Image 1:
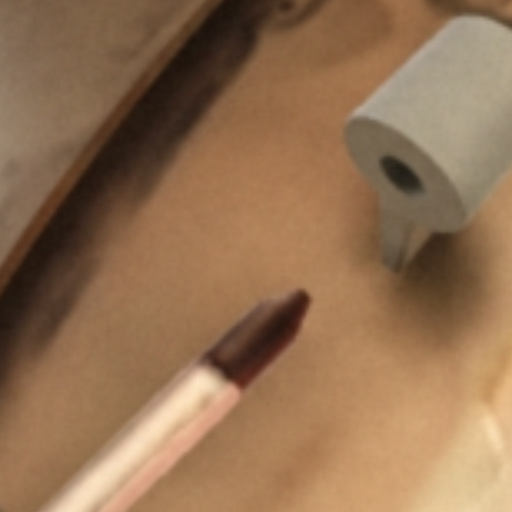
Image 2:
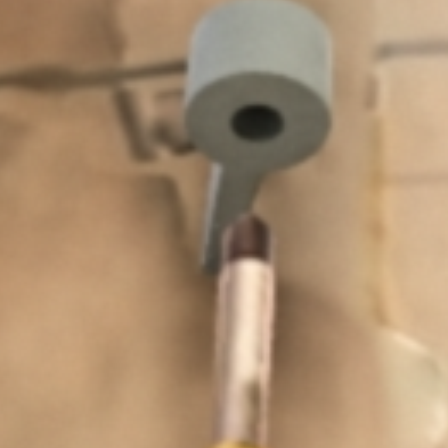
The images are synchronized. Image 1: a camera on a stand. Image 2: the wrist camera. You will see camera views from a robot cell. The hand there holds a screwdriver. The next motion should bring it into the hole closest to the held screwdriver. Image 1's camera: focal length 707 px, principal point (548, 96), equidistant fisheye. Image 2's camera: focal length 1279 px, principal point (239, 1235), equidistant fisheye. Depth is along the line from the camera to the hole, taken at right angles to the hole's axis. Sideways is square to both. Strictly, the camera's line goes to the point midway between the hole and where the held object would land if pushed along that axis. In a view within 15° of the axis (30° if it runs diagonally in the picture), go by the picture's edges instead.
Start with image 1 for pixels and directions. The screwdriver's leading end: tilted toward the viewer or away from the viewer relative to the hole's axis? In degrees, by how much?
Away, 9°
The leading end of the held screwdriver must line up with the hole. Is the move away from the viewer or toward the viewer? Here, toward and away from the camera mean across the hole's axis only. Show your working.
Image 1: leading end at (305, 295), hole at (402, 177)
Image 2: leading end at (250, 218), hole at (257, 123)
Let g be the gap along the axis, d the offset away from image 1's camera, and s the offset to the right in image 1
s ≈ 0.7 mm
In image 1 it looks 16.9 mm out along the axis: 0.92 g + 0.4 d = 16.9
In image 2 it looks 12.6 mm out along the axis: 0.61 g + 0.73 d + 0.32 s = 12.6
Solving: g = 17.3 mm, d = 2.5 mm
So: Toward
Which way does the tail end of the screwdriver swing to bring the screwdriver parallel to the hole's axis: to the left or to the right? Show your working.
Leading end at (305, 295)
30 mm back along its center line: (107, 486)
If it were straight, that would be at (127, 499)
The difference has a component of 23.1 px to the left
At about 10.38 px/mm, that's 23.1 / 10.38 = 2.2 mm
Its tail end leans asin(2.2 / 30) = 4° that way, so its leading end points to the right
So: Right
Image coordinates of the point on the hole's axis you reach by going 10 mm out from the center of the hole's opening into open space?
(346, 238)
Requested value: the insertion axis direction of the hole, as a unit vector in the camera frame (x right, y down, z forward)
[0.52, -0.62, 0.59]
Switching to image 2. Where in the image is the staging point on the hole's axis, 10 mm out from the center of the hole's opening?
(255, 168)
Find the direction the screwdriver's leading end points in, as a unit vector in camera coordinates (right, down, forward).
[0.03, -0.98, 0.22]
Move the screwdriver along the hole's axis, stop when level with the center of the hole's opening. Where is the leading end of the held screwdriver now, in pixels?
(254, 137)
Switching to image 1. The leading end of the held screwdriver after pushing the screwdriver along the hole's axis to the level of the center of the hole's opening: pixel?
(401, 187)
